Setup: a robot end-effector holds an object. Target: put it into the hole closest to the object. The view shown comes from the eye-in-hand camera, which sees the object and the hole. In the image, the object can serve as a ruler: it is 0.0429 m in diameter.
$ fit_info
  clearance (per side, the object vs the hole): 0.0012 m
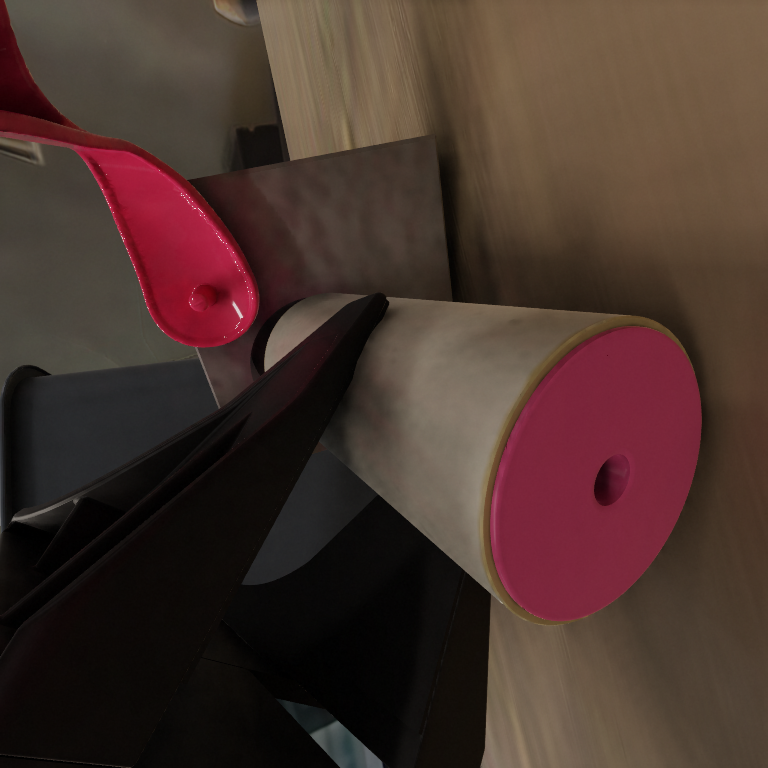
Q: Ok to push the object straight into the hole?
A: Not yet. Swing the object's rear end 16° left and 6° away from the camera, pivoting on its leading end. Shift the object 3.2 mm left and 2.1 mm away from the camera. Then guide it straight in.

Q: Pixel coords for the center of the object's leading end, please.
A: (330, 361)

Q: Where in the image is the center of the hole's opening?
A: (320, 363)

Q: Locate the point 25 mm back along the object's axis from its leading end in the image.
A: (364, 375)

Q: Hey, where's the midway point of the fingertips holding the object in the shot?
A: (438, 363)

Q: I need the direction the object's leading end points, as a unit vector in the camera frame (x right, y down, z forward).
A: [-0.47, -0.20, 0.86]

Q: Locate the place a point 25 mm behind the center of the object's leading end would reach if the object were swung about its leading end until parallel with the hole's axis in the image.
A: (345, 394)

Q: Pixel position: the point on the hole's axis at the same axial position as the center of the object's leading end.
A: (323, 370)

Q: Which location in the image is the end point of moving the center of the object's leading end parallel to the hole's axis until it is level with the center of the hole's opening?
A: (327, 354)
